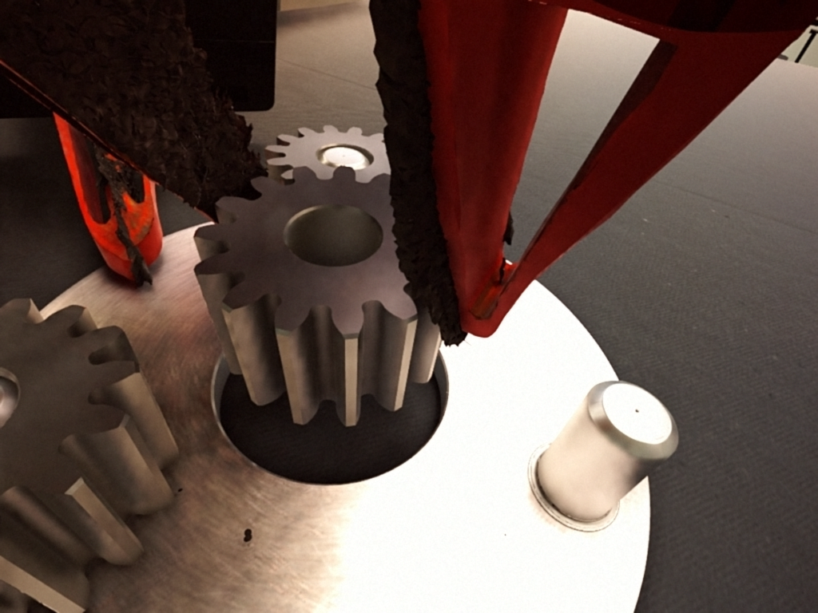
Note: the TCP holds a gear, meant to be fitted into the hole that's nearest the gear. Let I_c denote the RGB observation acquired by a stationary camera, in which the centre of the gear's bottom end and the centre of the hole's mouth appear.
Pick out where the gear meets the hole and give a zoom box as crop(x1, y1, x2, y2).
crop(100, 180, 510, 590)
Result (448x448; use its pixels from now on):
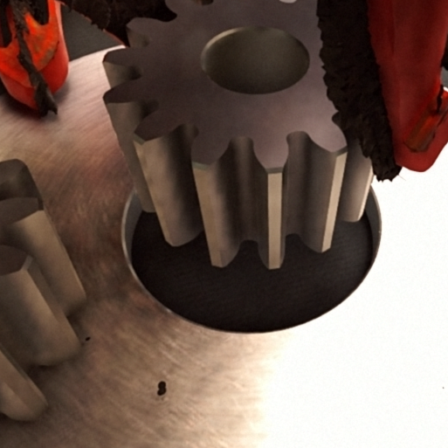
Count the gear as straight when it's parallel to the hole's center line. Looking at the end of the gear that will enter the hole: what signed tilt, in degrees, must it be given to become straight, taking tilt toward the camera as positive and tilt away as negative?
4°
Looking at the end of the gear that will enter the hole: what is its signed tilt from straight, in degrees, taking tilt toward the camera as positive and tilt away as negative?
-4°
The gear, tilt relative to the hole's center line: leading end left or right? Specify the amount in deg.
Right, 2 degrees
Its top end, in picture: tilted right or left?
left
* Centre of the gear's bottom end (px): (259, 165)
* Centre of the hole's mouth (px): (258, 208)
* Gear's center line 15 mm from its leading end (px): (257, 107)
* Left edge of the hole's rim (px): (126, 208)
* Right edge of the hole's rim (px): (379, 209)
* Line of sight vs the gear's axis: 39 degrees
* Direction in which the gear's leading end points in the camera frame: [-0.10, 0.67, 0.74]
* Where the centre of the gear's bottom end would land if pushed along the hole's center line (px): (258, 207)
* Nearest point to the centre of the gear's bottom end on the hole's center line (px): (259, 166)
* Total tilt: 5 degrees
